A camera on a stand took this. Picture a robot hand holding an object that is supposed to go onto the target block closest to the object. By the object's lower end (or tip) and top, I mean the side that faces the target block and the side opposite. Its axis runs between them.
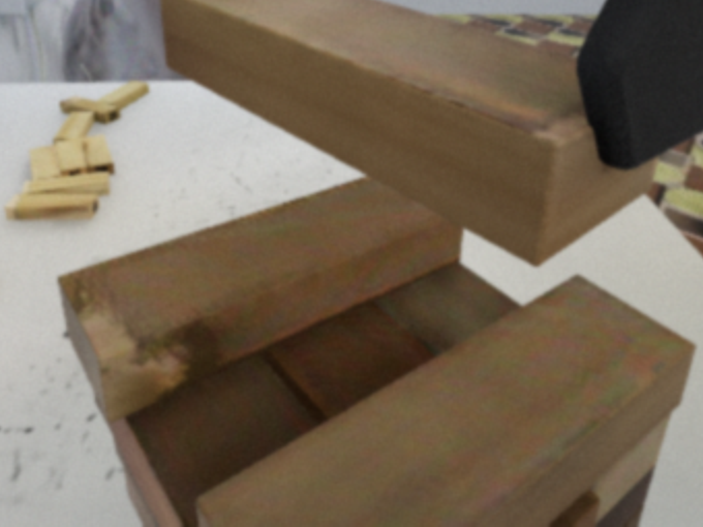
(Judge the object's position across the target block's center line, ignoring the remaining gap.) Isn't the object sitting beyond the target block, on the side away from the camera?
No
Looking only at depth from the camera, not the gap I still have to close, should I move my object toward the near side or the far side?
Toward the far side.
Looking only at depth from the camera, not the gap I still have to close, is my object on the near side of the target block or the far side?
It's on the near side.
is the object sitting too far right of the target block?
no
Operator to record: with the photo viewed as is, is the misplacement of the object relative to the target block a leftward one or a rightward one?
Leftward
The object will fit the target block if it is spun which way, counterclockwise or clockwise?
clockwise
